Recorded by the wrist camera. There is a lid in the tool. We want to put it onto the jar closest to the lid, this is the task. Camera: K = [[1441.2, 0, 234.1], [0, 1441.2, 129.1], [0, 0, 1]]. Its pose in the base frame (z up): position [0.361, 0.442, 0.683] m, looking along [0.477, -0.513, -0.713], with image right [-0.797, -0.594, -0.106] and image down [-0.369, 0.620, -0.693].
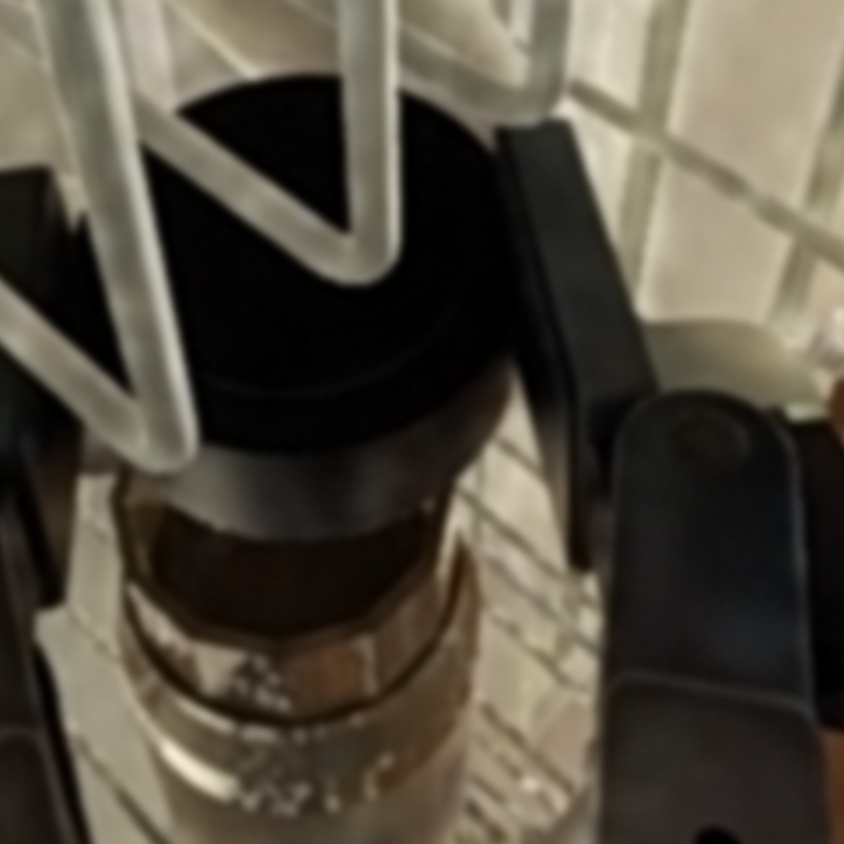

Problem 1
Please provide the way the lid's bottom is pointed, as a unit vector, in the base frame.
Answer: [0.04, -0.06, -1.00]

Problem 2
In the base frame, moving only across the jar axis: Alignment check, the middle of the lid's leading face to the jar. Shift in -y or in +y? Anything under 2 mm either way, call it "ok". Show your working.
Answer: Move right ≈ -5.0 mm, along [-0.74, -0.67, 0.00]
Move away from the camera ≈ -5.6 mm, along [0.67, -0.74, 0.00]
y: -5.0 × -0.67 + -5.6 × -0.74 = 7.5 mm
=> +y

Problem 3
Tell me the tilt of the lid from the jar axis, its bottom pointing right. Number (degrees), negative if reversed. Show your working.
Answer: Bottom at (304, 342)
10 mm back along its center line: (297, 290)
If it were straight, that would be at (297, 284)
The difference has a component of 0.9 px left
At about 9.92 px/mm, that's 0.9 / 9.92 = 0.1 mm
Its tail end leans asin(0.1 / 10) = 1° that way, so its bottom points right
=> 1

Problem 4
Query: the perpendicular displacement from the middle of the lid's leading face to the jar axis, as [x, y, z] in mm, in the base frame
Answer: [-0.1, 7.5, 0.0]

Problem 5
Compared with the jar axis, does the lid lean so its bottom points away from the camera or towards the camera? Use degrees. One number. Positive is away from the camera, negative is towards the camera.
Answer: 4

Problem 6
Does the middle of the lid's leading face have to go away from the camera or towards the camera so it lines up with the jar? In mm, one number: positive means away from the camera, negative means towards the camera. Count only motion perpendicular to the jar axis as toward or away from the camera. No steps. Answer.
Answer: -5.6
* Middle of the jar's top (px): (279, 489)
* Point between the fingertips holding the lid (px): (289, 200)
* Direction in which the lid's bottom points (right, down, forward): [0.11, 0.64, 0.76]
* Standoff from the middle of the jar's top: 19.3 mm
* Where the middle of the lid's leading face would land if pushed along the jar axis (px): (316, 441)
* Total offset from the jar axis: 7.5 mm
